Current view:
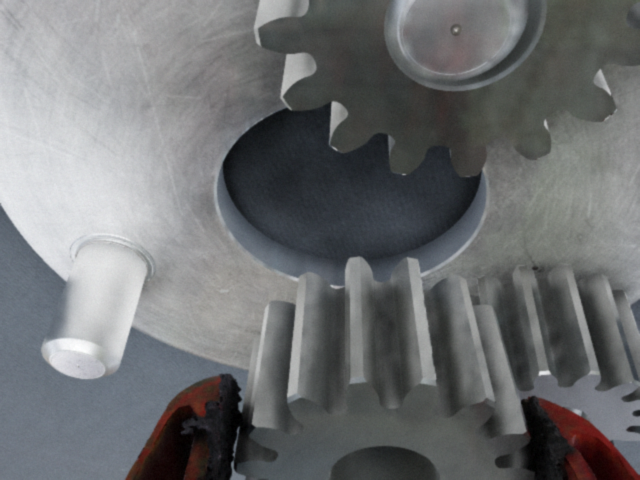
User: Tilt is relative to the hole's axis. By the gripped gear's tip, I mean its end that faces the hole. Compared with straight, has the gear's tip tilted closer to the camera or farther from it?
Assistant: Farther from the camera.

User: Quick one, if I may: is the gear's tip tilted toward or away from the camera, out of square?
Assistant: Away

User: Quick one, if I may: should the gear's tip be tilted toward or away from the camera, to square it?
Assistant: Toward

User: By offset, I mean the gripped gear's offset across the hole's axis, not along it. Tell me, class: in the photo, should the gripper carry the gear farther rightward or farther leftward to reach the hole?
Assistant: It should carry it farther leftward.

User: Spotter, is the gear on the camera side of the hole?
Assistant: No
